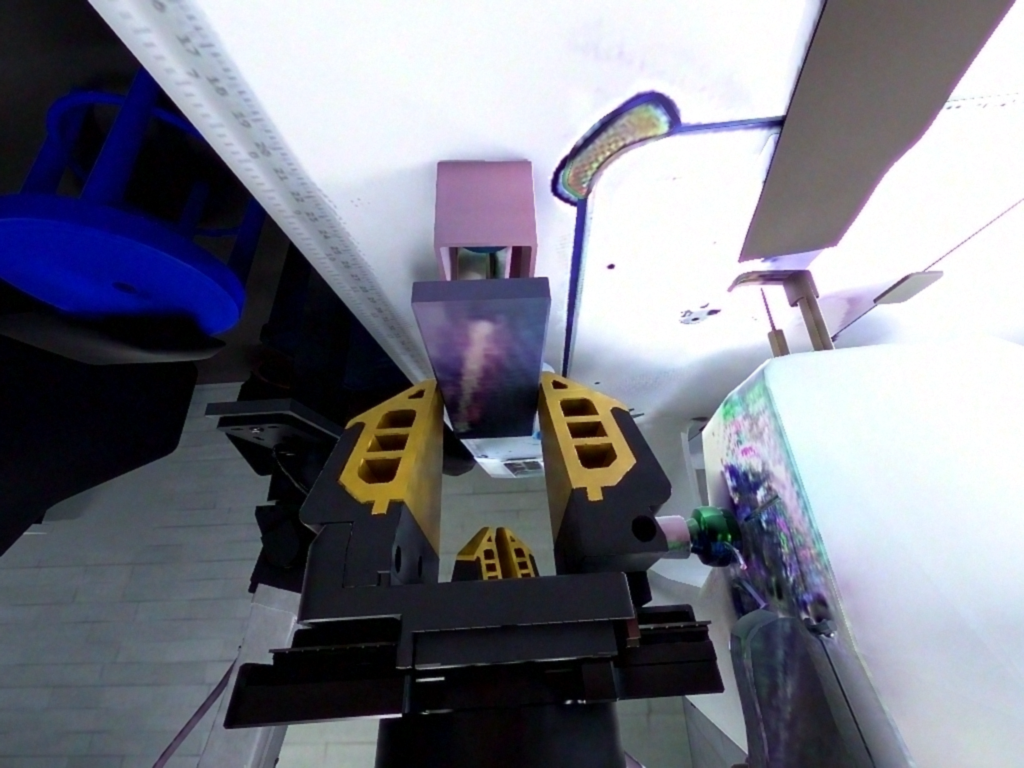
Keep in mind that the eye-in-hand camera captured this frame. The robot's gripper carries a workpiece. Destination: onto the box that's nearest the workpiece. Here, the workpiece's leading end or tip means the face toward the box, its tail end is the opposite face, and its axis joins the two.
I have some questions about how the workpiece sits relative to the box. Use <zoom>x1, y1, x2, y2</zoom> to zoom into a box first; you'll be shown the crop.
<zoom>290, 100, 730, 540</zoom>
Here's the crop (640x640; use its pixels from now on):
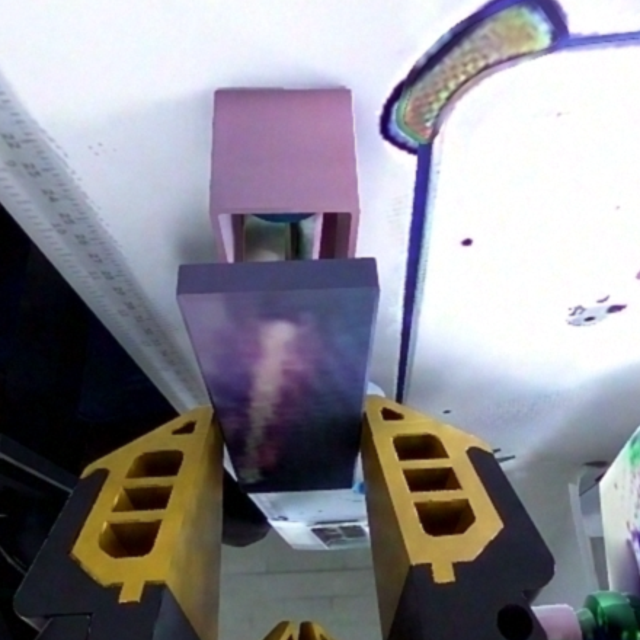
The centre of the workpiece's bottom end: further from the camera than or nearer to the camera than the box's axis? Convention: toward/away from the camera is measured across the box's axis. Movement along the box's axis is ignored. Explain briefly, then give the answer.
Leading end at [290, 395], box at [290, 319]
Gap along the axis ≈ 28.3 mm
Pushed straight on, it lands at [288, 299]
Its miss has a component of 19.4 px nearer to the camera
Scale that way ≈ 1.89 px/mm
Offset = 19.4 / 1.89 = 10.3 mm
So: nearer
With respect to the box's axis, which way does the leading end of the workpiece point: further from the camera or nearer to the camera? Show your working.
If it were straight, the workpiece would be seen about 67° from end-on
It's seen about 60° from end-on
Its tail end leans 67 - 60 = 7° nearer to the camera, so its leading end points further from the camera
So: further
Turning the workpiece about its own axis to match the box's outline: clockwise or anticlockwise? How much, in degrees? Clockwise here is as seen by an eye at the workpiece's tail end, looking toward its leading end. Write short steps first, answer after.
Across its leading end, its midline runs from [218, 398] to [361, 391]
Matched to the box, that would run from [218, 397] to [361, 392]
So it's rolled about 1° anticlockwise
So: clockwise, 1°
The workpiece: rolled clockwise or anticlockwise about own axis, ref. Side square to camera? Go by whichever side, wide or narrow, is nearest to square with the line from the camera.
anticlockwise
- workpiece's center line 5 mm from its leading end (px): [290, 412]
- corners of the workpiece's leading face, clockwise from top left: [177, 264], [377, 257], [352, 467], [241, 472]
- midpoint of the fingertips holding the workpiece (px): [291, 414]
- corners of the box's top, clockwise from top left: [208, 209], [358, 207], [339, 384], [249, 386]
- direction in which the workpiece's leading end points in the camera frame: [-0.05, -0.88, 0.48]
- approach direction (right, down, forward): [-0.03, -0.93, 0.37]
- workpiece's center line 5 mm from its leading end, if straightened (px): [290, 413]
